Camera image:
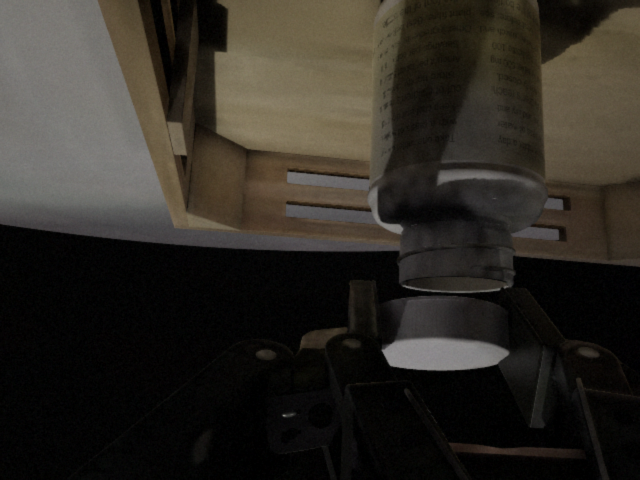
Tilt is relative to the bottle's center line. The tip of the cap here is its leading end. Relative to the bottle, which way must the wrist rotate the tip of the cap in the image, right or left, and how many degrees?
Right, 2 degrees

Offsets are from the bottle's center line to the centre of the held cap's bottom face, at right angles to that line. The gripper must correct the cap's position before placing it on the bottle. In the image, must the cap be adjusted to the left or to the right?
To the right

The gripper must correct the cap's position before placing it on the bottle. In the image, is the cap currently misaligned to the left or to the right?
To the left

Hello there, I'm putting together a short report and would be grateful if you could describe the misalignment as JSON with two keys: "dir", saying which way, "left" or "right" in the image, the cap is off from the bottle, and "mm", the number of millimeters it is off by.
{"dir": "left", "mm": 5.7}

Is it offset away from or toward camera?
Toward

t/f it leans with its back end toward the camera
true
